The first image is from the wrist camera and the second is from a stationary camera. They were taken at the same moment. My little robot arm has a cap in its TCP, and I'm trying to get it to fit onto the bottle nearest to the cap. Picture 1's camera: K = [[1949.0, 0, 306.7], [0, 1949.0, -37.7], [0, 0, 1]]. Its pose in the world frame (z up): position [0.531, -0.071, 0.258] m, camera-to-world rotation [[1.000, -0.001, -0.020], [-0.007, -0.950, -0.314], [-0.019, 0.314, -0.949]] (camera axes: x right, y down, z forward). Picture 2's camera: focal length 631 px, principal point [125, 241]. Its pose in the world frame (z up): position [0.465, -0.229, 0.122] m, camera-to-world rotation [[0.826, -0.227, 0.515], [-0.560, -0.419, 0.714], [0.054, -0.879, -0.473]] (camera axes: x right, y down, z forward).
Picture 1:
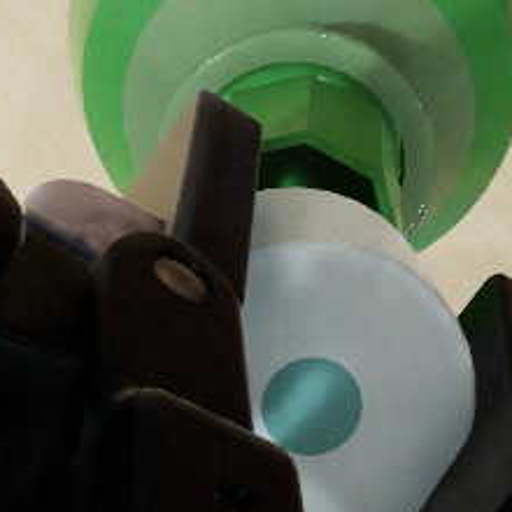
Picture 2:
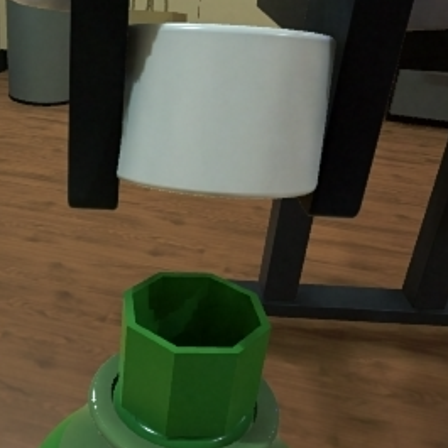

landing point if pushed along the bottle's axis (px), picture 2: [194, 307]
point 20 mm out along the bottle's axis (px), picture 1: [286, 322]
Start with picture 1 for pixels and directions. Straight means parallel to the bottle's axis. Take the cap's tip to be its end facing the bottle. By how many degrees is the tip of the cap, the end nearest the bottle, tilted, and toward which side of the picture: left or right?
7° to the left
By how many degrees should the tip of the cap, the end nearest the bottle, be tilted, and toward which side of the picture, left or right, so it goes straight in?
7° to the right
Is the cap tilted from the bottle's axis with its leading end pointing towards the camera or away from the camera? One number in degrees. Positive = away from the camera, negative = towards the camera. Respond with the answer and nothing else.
11
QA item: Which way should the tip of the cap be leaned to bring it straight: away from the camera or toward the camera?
The tip should be leaned 11° toward the camera.
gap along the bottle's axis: 22.7 mm
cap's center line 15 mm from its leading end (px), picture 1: [304, 384]
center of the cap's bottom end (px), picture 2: [211, 179]
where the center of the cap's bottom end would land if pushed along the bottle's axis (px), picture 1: [293, 230]
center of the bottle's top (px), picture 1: [291, 233]
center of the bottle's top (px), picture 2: [194, 308]
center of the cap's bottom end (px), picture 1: [287, 332]
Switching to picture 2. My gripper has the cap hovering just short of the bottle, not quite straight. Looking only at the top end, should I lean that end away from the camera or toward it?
Toward the camera.
